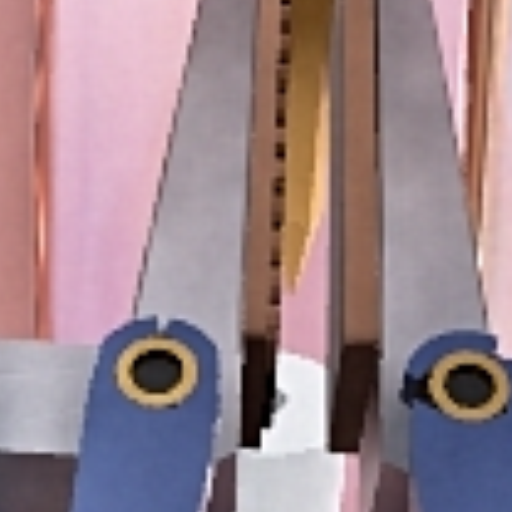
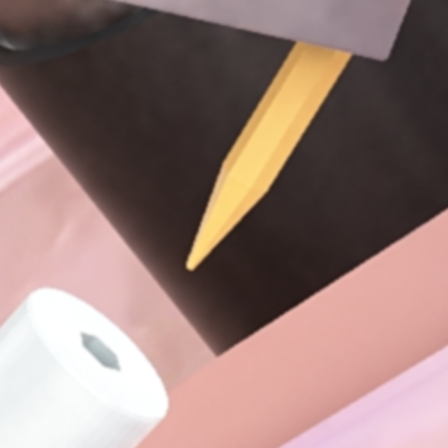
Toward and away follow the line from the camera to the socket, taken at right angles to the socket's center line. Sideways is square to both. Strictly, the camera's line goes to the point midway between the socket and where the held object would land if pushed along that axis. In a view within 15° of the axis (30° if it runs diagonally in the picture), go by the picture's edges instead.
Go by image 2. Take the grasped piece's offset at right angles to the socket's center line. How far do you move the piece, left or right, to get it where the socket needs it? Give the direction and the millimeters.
1 mm left

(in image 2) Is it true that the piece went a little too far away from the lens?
No

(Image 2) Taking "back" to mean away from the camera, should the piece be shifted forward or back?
back

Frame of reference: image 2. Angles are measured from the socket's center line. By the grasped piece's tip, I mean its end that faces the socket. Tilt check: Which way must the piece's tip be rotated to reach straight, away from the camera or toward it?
The tip must be rotated 5° toward the camera.

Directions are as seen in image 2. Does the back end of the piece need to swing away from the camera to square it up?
Yes

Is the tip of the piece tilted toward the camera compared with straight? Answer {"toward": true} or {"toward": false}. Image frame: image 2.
{"toward": false}

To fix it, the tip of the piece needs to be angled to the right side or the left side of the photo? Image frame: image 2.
It needs to be angled to the left side.
